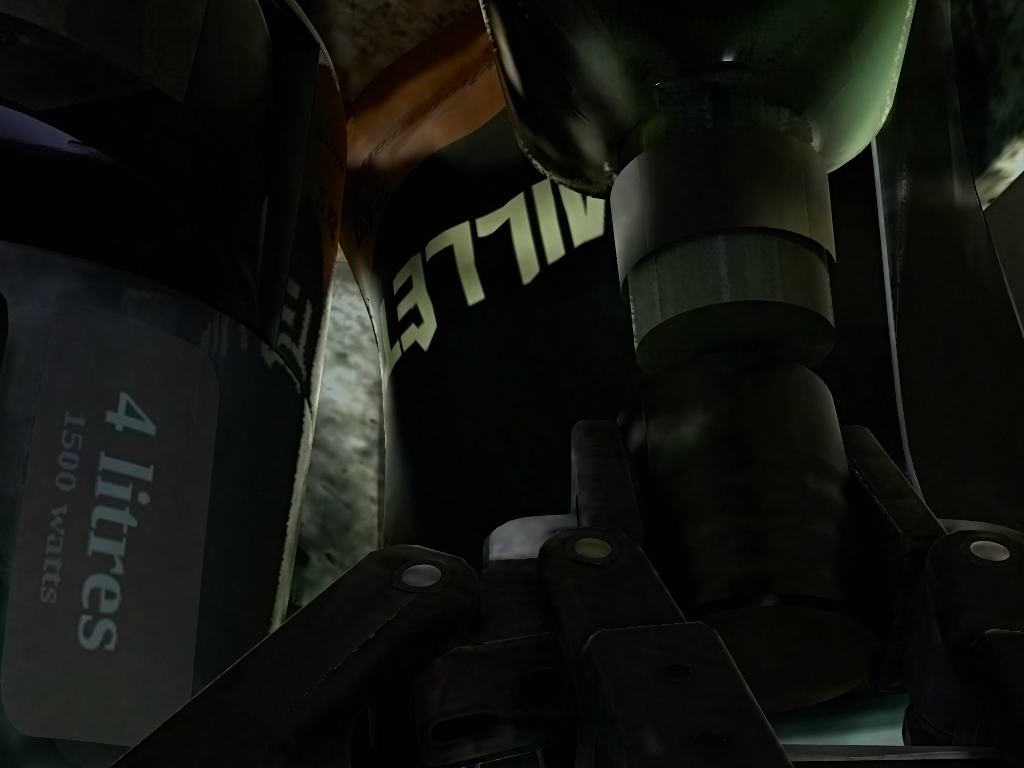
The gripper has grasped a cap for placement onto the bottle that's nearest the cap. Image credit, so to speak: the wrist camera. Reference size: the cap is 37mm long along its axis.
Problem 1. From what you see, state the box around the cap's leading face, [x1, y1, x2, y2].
[616, 351, 834, 485]
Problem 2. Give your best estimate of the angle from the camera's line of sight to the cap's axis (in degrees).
52
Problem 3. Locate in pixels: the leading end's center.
[724, 423]
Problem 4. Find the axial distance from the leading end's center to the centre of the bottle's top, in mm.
7.5
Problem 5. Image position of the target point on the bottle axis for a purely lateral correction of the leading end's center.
[739, 398]
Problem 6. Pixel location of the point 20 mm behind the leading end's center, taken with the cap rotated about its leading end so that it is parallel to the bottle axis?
[737, 558]
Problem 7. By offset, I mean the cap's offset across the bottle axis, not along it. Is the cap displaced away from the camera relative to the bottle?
Yes
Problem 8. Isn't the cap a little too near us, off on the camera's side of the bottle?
No
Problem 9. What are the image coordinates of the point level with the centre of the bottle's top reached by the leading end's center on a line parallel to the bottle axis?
[719, 376]
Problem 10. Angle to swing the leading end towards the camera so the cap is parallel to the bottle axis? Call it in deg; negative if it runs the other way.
14
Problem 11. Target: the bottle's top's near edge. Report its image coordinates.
[730, 301]
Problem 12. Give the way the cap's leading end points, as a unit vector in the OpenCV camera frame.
[0.01, -0.76, 0.65]
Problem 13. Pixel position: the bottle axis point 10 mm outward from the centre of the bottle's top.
[741, 415]
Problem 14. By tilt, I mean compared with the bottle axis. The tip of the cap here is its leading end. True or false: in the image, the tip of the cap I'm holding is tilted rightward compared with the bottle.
False
